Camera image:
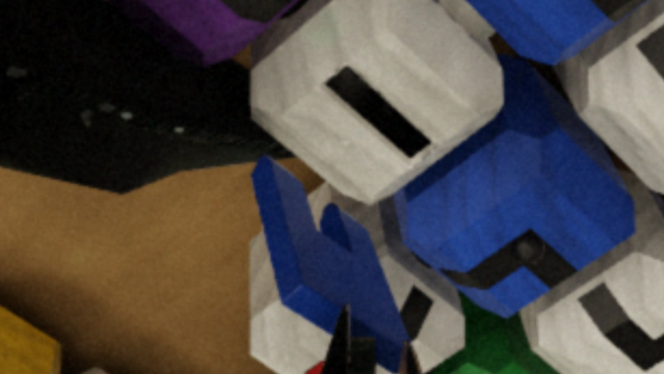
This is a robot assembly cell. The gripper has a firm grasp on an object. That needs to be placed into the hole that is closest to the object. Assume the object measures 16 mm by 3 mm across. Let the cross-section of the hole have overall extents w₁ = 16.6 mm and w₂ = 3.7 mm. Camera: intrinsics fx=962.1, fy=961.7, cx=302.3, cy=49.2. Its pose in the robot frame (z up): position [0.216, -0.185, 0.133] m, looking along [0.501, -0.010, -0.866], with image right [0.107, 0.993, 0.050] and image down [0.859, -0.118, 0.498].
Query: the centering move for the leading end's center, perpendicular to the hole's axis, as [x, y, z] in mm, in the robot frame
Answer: [3.5, 10.3, 0.0]

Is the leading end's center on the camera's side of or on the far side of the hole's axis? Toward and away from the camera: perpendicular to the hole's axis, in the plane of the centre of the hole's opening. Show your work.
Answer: Leading end at (305, 188), hole at (379, 115)
Gap along the axis ≈ 17.7 mm
Pushed straight in, it lands at (298, 102)
Its miss has a component of 25.0 px towards the camera
Scale that way ≈ 6.46 px/mm
Offset = 25.0 / 6.46 = 3.9 mm
Final answer: camera's side

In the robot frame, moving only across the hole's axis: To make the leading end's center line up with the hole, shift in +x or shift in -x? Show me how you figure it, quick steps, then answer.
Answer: Move right ≈ 10.1 mm, along [-0.04, 1.00, 0.00]
Move away from the camera ≈ 3.9 mm, along [1.00, 0.04, 0.00]
x: 10.1 × -0.04 + 3.9 × 1.0 = 3.5 mm
Final answer: +x

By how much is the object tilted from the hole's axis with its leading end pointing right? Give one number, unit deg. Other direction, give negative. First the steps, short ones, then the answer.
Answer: Leading end at (305, 188)
20 mm back along its center line: (346, 315)
If it were straight, that would be at (316, 321)
The difference has a component of 29.7 px right
At about 10.64 px/mm, that's 29.7 / 10.64 = 2.8 mm
Its rear end leans asin(2.8 / 20) = 8° that way, so its leading end points left
Final answer: -8

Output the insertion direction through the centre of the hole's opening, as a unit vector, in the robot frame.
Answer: [0.00, 0.00, -1.00]

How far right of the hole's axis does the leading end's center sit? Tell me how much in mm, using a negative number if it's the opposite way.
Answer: -10.1

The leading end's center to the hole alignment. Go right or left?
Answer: right

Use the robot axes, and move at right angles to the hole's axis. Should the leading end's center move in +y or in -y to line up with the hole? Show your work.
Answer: Move right ≈ 10.1 mm, along [-0.04, 1.00, 0.00]
Move away from the camera ≈ 3.9 mm, along [1.00, 0.04, 0.00]
y: 10.1 × 1.0 + 3.9 × 0.04 = 10.3 mm
Final answer: +y
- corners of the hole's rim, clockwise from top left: (325, 86), (347, 67), (432, 144), (410, 161)
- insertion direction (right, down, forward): [-0.05, -0.50, 0.87]
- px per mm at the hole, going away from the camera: 6.4
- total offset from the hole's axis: 10.8 mm
